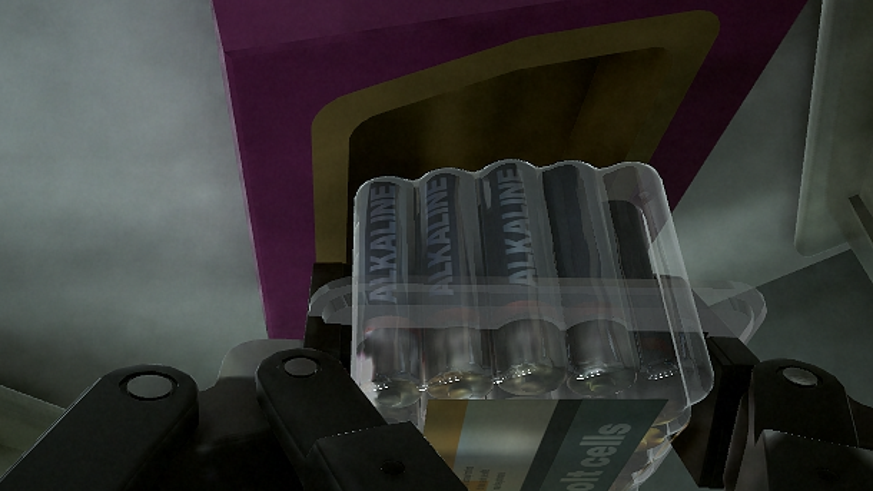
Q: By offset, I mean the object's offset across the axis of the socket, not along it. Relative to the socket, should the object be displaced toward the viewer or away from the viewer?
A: Toward the viewer

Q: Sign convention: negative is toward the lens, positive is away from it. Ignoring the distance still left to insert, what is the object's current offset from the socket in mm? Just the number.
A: 7.0

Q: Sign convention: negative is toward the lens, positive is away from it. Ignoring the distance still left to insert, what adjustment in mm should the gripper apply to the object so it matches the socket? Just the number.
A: -7.0

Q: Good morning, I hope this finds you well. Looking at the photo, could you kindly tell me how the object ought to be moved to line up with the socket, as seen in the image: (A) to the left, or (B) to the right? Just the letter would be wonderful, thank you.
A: B

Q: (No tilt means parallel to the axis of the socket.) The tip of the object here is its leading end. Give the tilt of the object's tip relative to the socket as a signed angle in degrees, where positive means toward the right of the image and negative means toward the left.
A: +12°

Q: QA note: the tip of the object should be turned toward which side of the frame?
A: Left

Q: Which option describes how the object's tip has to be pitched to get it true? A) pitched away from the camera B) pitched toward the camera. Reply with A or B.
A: B
